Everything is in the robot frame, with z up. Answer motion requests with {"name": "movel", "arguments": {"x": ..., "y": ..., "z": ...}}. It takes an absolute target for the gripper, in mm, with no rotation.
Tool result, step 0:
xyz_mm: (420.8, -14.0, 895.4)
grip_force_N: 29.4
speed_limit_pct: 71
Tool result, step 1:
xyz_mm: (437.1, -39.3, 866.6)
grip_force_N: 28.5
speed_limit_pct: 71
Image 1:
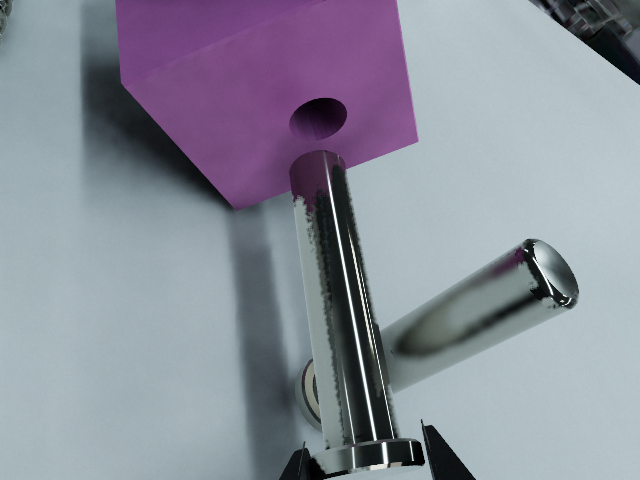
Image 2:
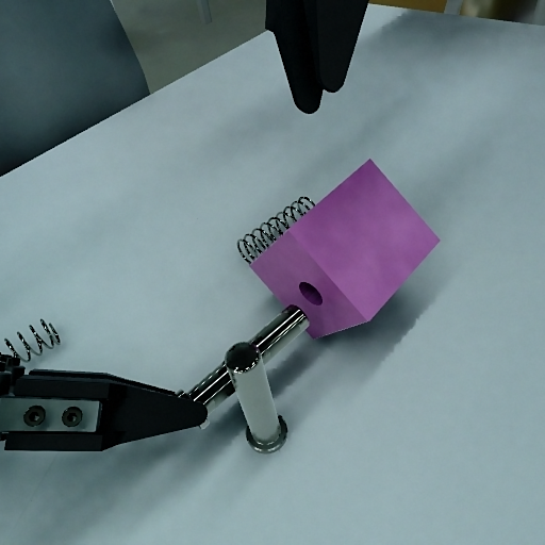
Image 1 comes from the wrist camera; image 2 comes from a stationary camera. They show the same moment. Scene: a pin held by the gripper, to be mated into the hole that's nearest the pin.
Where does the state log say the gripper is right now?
(437.1, -39.3, 866.6)
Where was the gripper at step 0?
(420.8, -14.0, 895.4)
